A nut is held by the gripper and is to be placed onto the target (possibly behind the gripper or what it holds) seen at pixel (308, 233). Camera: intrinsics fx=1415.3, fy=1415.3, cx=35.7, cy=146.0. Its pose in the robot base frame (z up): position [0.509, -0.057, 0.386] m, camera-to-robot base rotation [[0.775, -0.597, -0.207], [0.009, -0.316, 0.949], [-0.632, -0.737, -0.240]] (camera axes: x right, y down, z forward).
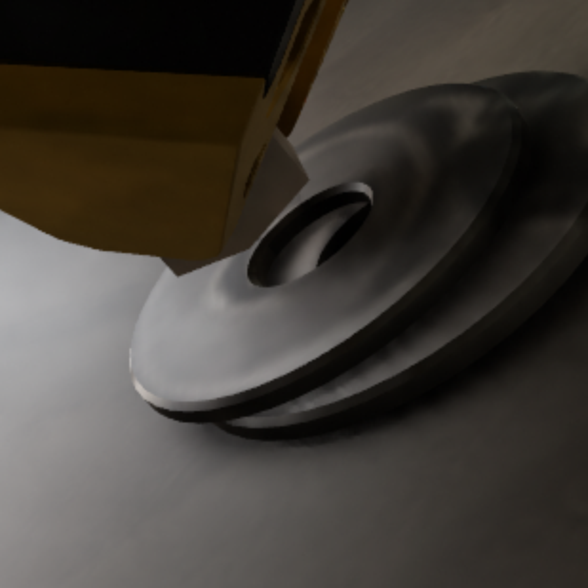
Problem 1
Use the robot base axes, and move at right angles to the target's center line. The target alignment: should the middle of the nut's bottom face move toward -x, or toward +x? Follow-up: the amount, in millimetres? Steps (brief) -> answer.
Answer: Move to the right ≈ 3.9 mm, along [0.99, 0.12, 0.00]
Move away from the viewer ≈ -2.8 mm, along [-0.12, 0.99, 0.00]
x: 3.9 × 0.99 + -2.8 × -0.12 = 4.2 mm
=> +x, 4.2 mm
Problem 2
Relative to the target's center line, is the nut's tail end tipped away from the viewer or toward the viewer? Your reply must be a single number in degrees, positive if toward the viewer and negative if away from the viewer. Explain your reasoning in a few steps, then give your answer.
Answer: If it were straight, the nut would be seen about 69° from end-on
It's seen about 67° from end-on
Its tail end leans 69 - 67 = 2° toward the viewer, so its leading end points away from the viewer
=> +2
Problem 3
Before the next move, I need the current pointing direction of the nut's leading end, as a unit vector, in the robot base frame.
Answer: [0.01, 0.03, -1.00]
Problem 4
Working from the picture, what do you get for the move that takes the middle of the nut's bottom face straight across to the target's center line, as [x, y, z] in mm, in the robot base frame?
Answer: [4.2, -2.3, 0.0]
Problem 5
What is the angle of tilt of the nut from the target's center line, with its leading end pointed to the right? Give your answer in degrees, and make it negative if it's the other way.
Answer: +1
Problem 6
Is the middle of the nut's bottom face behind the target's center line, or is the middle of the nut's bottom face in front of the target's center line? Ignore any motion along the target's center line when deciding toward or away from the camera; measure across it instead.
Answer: Behind
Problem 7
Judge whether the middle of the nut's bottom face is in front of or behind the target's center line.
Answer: Behind
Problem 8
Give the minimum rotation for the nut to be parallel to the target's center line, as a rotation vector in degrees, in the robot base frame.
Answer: [-2, 1, 0]
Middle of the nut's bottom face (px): [236, 210]
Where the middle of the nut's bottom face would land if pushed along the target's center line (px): [268, 250]
